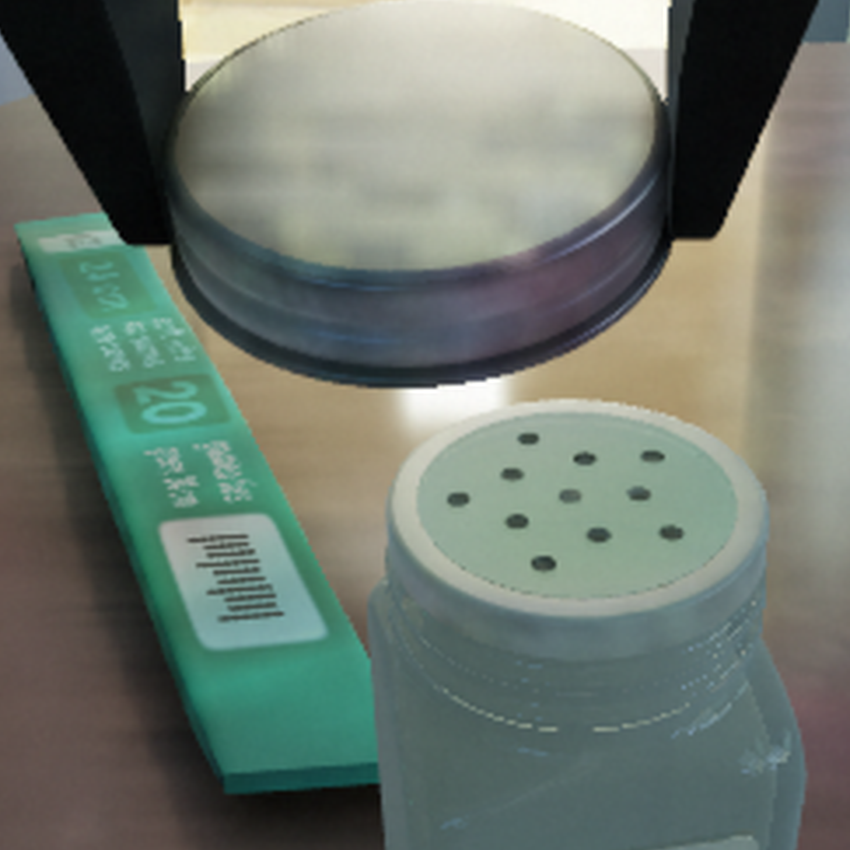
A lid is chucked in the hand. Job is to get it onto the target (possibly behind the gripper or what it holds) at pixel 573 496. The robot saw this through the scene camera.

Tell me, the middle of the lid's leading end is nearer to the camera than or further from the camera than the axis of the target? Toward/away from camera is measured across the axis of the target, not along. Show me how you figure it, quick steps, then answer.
Lower end at (422, 222), target at (573, 496)
Gap along the axis ≈ 31.9 mm
Pushed straight on, it lands at (433, 513)
Its miss has a component of 15.8 px nearer to the camera
Scale that way ≈ 5.69 px/mm
Offset = 15.8 / 5.69 = 2.8 mm
Answer: Nearer
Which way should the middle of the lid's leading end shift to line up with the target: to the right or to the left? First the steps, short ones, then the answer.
Lower end at (422, 222), target at (573, 496)
Gap along the axis ≈ 31.9 mm
Pushed straight on, it lands at (433, 513)
Its miss has a component of 140.4 px to the left
Scale that way ≈ 9.87 px/mm
Offset = 140.4 / 9.87 = 14.2 mm
Answer: Right
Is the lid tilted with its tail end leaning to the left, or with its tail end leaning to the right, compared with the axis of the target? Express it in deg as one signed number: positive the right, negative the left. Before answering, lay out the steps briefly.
Lower end at (422, 222)
10 mm back along its center line: (415, 126)
If it were straight, that would be at (418, 114)
The difference has a component of 1.4 px to the left
At about 11.74 px/mm, that's 1.4 / 11.74 = 0.1 mm
Its tail end leans asin(0.1 / 10) = 1° that way, so its lower end points to the right
Answer: -1
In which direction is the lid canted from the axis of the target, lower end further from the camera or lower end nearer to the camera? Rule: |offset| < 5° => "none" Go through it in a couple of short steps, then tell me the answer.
If it were straight, the lid would be seen about 65° from end-on
It's seen about 53° from end-on
Its tail end leans 65 - 53 = 12° nearer to the camera, so its lower end points further from the camera
Answer: Further
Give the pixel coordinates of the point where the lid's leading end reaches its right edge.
(675, 216)
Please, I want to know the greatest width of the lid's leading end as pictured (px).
506 px
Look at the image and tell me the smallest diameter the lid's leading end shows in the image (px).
306 px
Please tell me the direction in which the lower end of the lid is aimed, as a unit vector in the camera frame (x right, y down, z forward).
[0.04, 0.70, 0.72]
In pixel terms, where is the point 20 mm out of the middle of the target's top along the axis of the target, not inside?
(577, 323)
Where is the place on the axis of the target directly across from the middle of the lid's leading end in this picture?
(580, 207)
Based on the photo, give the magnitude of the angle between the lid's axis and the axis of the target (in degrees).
12°
